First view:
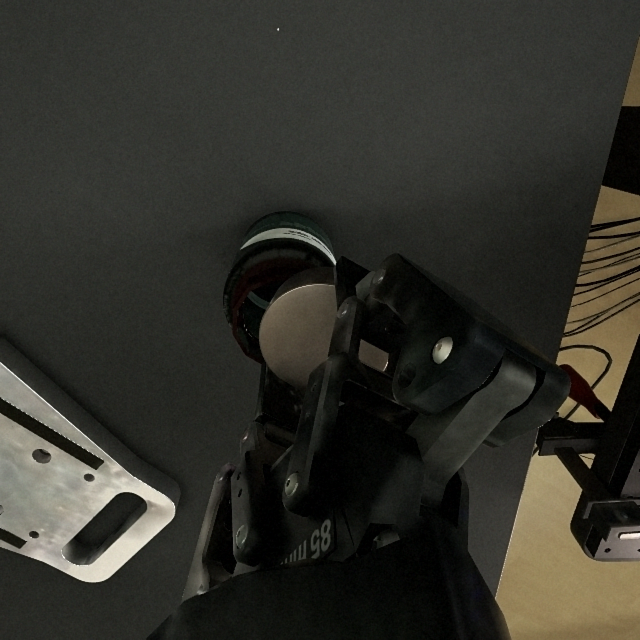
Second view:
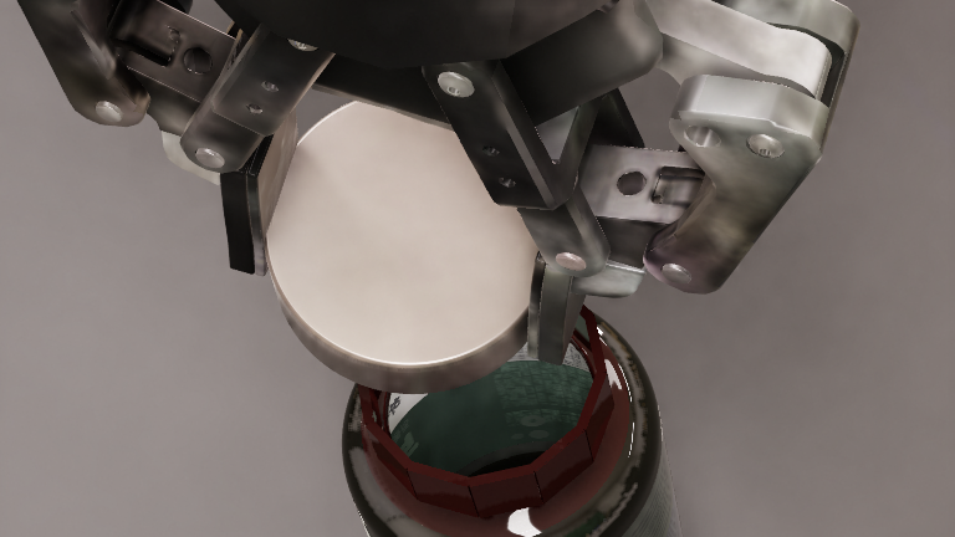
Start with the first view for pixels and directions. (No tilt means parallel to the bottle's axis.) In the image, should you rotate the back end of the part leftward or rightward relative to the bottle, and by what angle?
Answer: Rightward, 11°

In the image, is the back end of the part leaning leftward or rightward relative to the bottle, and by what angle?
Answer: Leftward, 11°

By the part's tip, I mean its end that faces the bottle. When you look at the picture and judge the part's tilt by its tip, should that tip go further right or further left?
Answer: The tip should go further left.

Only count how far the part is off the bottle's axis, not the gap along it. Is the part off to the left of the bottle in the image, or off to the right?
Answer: It's off to the right.

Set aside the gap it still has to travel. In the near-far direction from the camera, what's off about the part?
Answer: It's too near the camera.

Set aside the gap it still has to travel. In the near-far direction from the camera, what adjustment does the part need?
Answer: Move it farther from the camera.

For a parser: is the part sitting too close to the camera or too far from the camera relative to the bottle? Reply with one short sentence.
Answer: It is too close to the camera.

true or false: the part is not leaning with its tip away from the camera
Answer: true

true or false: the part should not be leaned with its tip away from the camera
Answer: false
